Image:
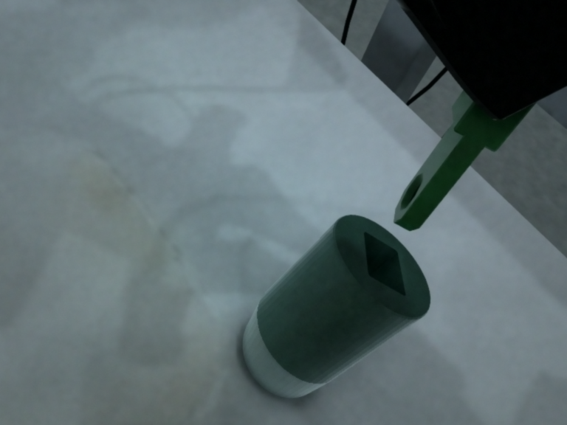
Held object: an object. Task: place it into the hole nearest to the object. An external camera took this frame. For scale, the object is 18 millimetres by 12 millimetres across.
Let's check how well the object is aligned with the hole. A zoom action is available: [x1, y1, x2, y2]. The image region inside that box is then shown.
[287, 110, 567, 390]
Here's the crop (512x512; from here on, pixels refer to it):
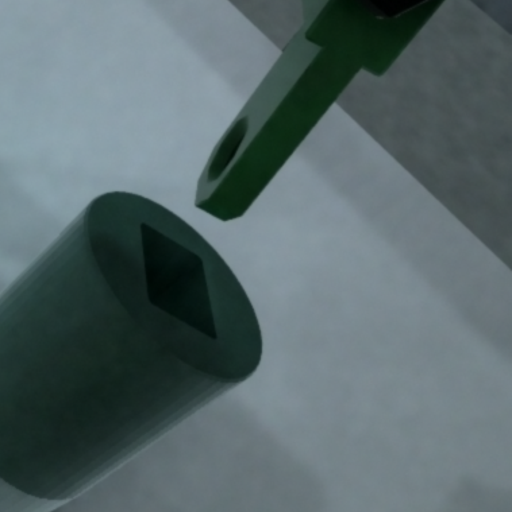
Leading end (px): [211, 201]
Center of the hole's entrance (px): [177, 278]
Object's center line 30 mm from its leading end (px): [319, 57]
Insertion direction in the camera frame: [-0.55, 0.64, 0.54]
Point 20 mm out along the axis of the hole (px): [259, 208]
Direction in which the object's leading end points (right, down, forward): [-0.38, 0.72, 0.59]
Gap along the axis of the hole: 14.7 mm
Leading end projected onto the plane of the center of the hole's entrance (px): [153, 252]
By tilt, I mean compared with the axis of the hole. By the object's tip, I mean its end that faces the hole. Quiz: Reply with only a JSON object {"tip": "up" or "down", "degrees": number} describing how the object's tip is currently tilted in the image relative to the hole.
{"tip": "down", "degrees": 9}
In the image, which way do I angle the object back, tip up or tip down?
Tip up
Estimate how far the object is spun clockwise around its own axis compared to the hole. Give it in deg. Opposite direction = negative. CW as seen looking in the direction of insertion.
13
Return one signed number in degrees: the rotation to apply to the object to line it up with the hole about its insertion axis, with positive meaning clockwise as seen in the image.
-13
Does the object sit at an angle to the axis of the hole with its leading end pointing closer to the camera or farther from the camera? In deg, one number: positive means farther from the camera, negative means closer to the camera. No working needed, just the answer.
7
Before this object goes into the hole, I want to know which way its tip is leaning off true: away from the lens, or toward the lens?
Away from the lens
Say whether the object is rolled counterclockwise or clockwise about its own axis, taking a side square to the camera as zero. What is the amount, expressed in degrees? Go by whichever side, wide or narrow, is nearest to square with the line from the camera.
Counterclockwise, 15°
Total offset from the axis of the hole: 6.1 mm
